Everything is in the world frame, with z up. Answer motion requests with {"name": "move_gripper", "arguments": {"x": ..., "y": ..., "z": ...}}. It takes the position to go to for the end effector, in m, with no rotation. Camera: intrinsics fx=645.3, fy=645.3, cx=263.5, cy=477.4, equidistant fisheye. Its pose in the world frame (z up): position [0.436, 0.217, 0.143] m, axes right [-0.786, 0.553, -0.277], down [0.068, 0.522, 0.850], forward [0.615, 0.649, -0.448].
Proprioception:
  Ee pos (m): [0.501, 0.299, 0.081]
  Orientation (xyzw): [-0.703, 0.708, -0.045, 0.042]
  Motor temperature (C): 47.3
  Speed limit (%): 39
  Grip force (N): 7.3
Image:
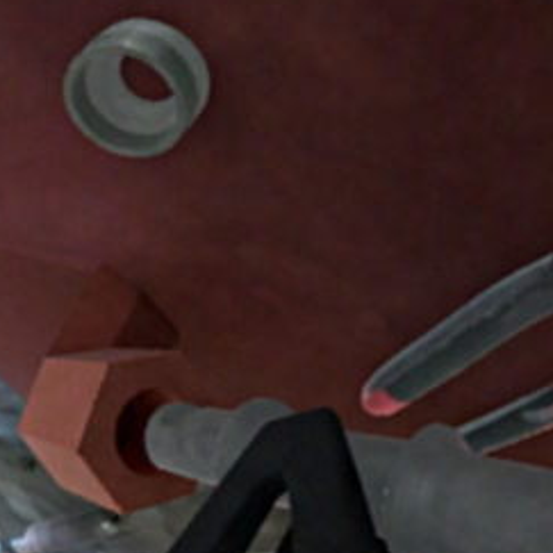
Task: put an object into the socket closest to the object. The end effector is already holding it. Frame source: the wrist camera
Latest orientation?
[-0.703, 0.708, -0.045, 0.042]
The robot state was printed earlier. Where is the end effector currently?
[0.501, 0.299, 0.081]
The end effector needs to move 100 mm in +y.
{"name": "move_gripper", "arguments": {"x": 0.501, "y": 0.399, "z": 0.081}}
